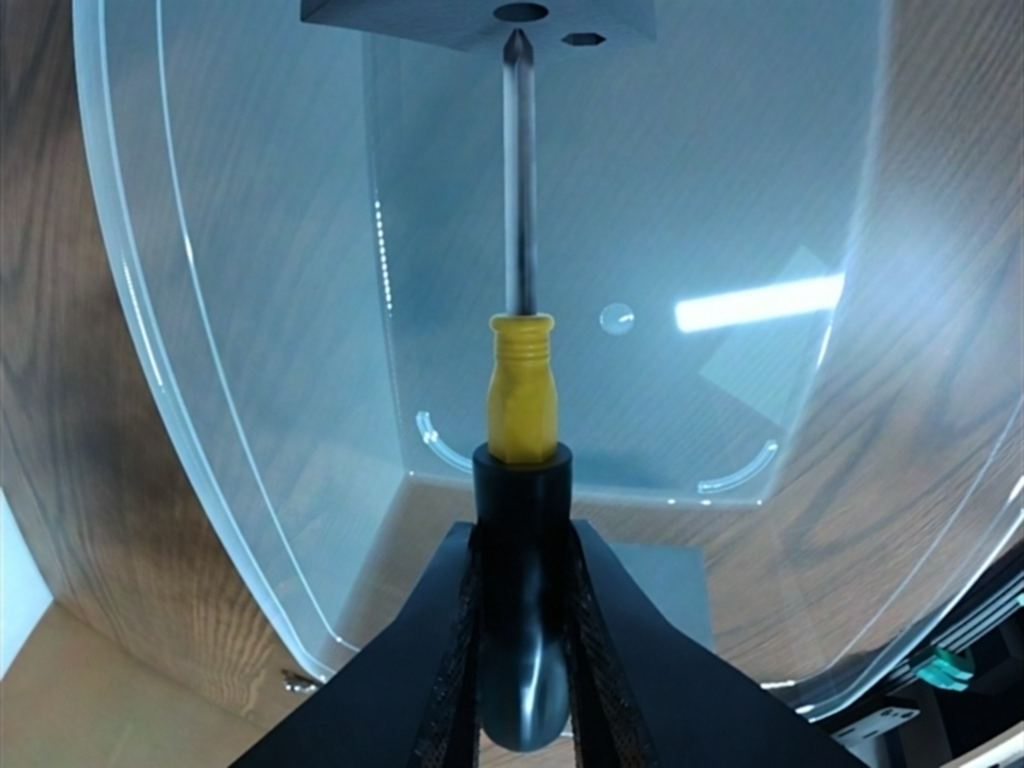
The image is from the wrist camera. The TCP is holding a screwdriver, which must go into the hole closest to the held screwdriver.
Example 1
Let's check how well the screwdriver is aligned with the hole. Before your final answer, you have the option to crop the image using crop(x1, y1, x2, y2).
crop(390, 0, 630, 240)
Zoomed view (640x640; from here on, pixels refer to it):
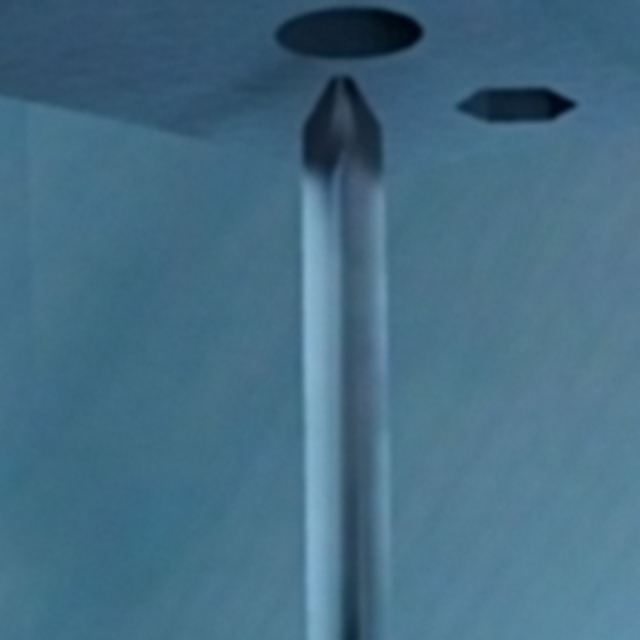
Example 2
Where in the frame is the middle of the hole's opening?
[349, 34]
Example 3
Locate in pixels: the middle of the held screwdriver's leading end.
[341, 77]
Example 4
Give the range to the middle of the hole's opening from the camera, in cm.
9.2 cm
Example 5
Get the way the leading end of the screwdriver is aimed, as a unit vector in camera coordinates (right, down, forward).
[-0.01, -0.97, -0.23]
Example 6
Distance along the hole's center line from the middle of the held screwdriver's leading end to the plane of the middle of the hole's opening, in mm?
3 mm
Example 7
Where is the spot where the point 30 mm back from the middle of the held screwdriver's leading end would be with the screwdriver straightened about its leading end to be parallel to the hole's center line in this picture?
[356, 538]
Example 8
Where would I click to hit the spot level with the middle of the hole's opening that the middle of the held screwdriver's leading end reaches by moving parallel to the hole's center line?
[339, 35]
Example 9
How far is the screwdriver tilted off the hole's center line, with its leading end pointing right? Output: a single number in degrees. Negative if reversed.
1
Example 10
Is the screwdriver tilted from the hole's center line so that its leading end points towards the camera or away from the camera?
away
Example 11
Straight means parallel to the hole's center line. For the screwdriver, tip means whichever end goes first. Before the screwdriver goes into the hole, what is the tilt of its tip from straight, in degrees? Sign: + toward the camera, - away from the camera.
-5°
